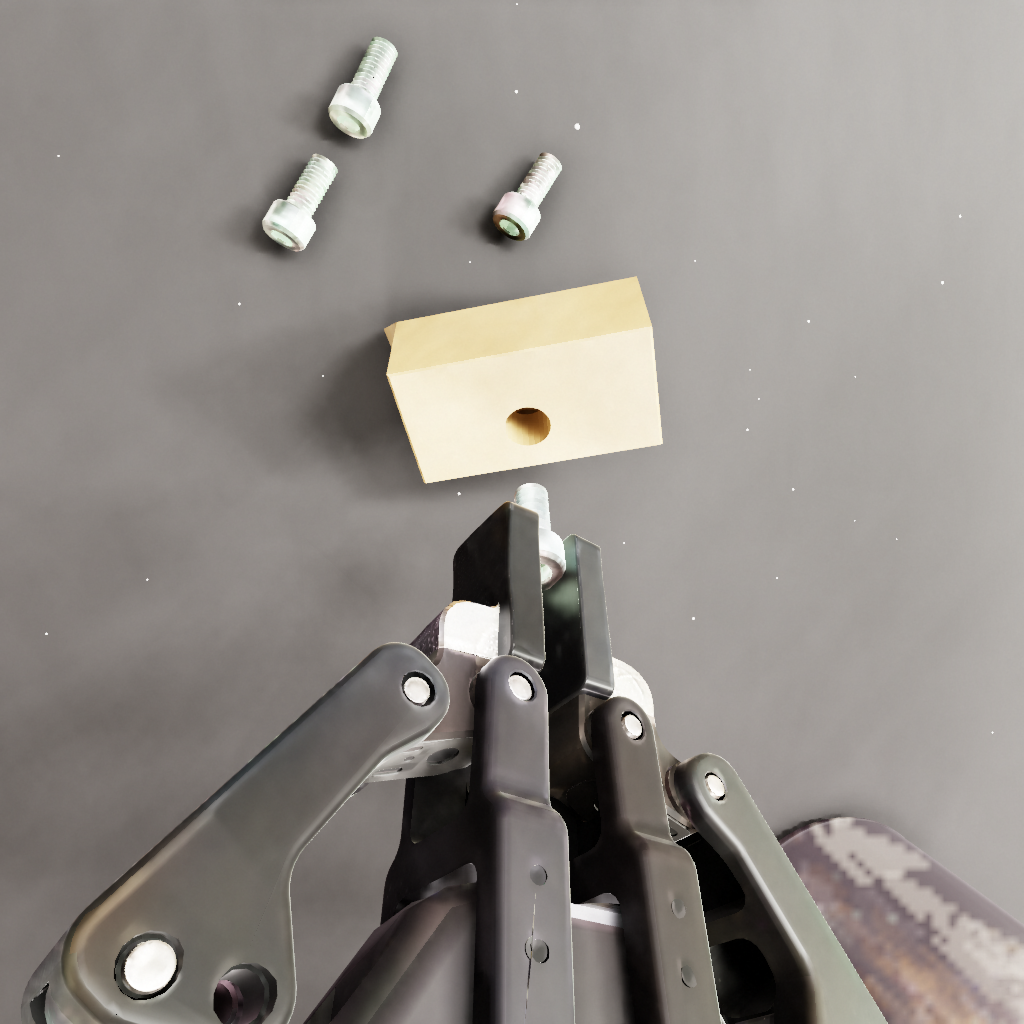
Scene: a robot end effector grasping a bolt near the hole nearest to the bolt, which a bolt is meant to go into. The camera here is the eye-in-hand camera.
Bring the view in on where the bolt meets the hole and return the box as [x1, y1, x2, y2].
[450, 360, 620, 530]
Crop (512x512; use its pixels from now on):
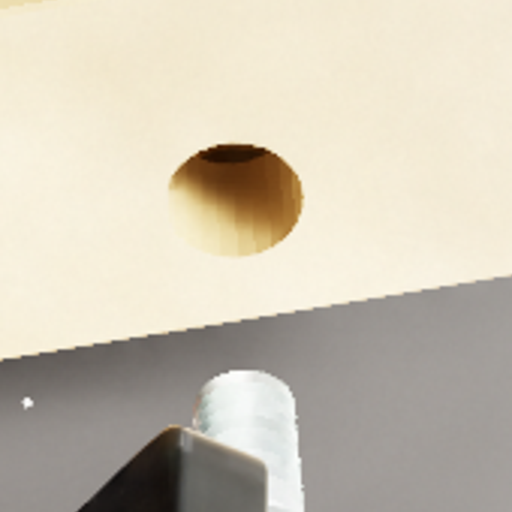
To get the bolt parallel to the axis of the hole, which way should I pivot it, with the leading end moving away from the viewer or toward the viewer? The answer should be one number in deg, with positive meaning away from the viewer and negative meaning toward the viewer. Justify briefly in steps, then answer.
If it were straight, the bolt would be seen about 40° from end-on
It's seen about 42° from end-on
Its rear end leans 42 - 40 = 2° away from the viewer, so its leading end points toward the viewer
Final answer: +2
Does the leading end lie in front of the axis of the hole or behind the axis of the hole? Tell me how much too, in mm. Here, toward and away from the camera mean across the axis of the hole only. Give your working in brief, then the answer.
Leading end at (243, 408), hole at (234, 201)
Gap along the axis ≈ 21.9 mm
Pushed straight in, it lands at (235, 236)
Its miss has a component of 35.1 px away from the viewer
Scale that way ≈ 10.09 px/mm
Offset = 35.1 / 10.09 = 3.5 mm
Final answer: Behind, 3.5 mm
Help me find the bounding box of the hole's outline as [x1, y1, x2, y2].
[164, 142, 304, 257]
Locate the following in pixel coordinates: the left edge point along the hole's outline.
(164, 205)
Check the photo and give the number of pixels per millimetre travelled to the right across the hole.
12.4
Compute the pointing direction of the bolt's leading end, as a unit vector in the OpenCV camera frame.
[-0.03, -0.68, 0.74]
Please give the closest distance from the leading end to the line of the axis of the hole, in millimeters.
3.5 mm
